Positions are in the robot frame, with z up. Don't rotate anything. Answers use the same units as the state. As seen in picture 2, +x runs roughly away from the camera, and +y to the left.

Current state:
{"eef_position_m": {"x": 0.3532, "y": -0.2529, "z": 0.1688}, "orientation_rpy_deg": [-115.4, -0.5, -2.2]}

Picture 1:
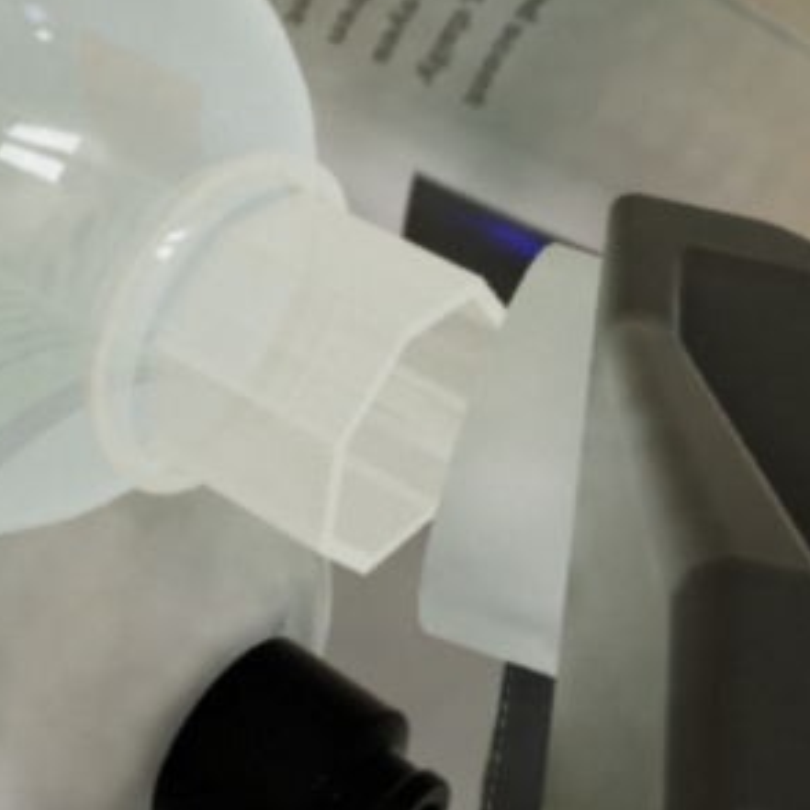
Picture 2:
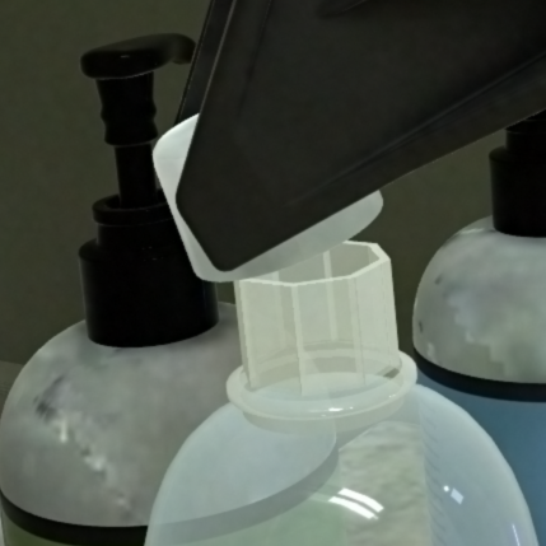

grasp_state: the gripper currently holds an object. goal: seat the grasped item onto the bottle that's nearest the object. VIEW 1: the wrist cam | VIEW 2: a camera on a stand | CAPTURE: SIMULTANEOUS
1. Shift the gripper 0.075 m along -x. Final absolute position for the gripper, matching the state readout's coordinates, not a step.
{"x": 0.2782, "y": -0.2529, "z": 0.1688}

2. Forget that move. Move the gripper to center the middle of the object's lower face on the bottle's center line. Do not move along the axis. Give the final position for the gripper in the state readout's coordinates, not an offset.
{"x": 0.3535, "y": -0.2556, "z": 0.1688}
